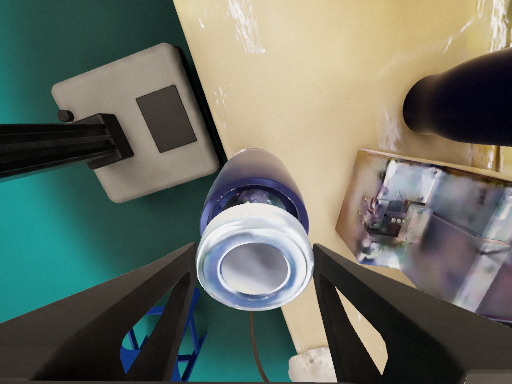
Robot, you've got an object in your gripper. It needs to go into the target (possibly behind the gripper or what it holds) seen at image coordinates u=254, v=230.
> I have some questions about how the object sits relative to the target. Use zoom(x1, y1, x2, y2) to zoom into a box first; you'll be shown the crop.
zoom(180, 140, 360, 320)
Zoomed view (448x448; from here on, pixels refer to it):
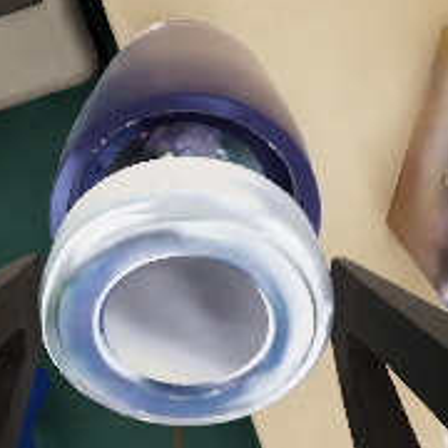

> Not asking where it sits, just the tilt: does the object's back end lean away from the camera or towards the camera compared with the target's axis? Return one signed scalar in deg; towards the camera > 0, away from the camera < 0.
-6

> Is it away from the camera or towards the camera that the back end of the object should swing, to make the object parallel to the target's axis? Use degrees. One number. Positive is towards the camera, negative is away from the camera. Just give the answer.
6

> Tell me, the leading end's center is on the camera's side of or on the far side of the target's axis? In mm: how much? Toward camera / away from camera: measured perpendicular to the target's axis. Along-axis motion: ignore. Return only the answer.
far side, 0.6 mm

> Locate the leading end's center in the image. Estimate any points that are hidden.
[186, 277]

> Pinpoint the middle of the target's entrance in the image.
[185, 224]

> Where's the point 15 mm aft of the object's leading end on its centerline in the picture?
[185, 326]

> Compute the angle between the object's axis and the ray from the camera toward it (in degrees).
39°

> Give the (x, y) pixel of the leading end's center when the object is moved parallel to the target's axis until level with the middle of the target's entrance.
[186, 227]

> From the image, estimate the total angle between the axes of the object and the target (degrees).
6°
